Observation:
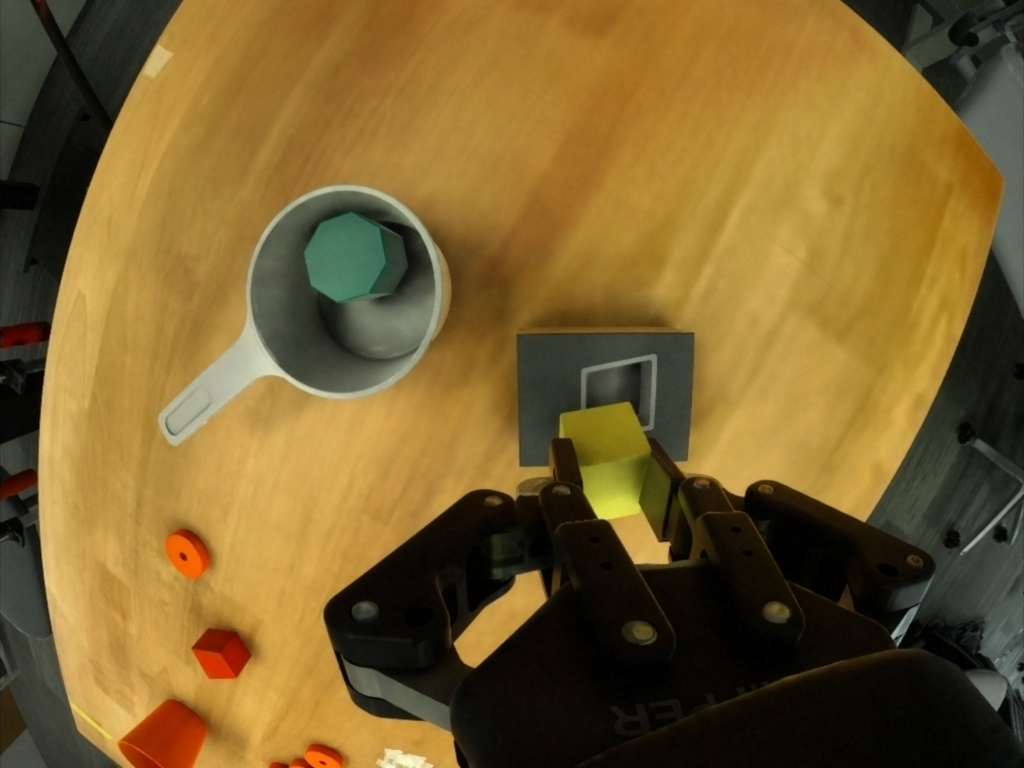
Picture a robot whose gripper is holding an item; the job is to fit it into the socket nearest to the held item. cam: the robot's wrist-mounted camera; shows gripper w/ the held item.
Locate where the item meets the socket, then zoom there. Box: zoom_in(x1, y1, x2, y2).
zoom_in(460, 300, 710, 550)
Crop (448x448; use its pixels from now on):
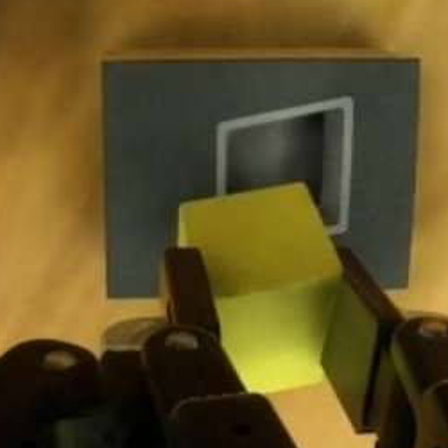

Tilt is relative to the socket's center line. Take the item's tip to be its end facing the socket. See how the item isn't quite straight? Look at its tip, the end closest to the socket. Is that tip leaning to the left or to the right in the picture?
Left

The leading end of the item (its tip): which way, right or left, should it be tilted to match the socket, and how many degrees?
Right, 2°

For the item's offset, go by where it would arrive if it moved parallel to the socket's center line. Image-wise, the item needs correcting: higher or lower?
Higher

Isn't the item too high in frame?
No

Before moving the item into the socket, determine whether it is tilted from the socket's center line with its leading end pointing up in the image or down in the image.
up

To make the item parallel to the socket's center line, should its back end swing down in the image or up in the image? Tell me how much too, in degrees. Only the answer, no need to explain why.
20° up

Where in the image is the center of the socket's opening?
(284, 178)

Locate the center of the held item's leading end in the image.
(238, 242)

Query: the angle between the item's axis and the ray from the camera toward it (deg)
38

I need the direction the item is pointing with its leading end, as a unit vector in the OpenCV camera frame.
[0.00, -0.51, 0.86]

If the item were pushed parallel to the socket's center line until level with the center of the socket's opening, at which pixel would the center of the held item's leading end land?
(227, 218)

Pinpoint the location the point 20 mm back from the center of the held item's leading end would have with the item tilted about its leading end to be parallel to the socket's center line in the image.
(251, 271)

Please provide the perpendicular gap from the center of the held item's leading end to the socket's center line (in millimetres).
17.4
